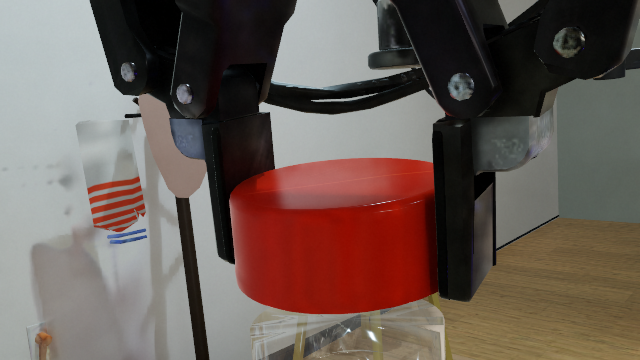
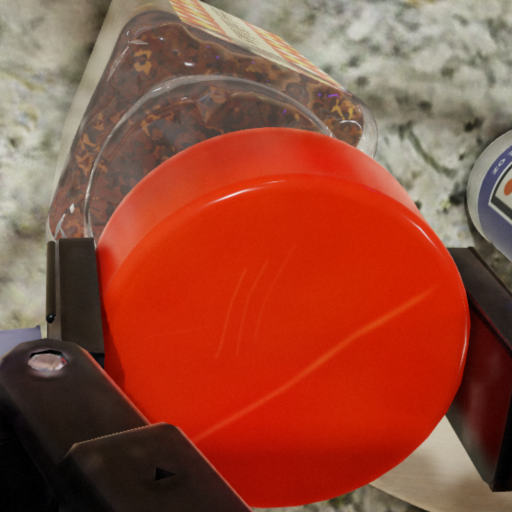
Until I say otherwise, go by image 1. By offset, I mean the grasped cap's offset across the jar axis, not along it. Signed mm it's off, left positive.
-1.7 mm
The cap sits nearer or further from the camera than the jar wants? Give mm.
Nearer, 4.2 mm.
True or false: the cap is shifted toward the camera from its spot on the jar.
True
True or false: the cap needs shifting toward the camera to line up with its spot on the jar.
False
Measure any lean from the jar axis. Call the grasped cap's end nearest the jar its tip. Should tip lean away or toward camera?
toward
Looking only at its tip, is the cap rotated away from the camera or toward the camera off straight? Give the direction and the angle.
Away from the camera, 5°
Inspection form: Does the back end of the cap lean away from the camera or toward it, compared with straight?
The back end leans 5° toward the camera.
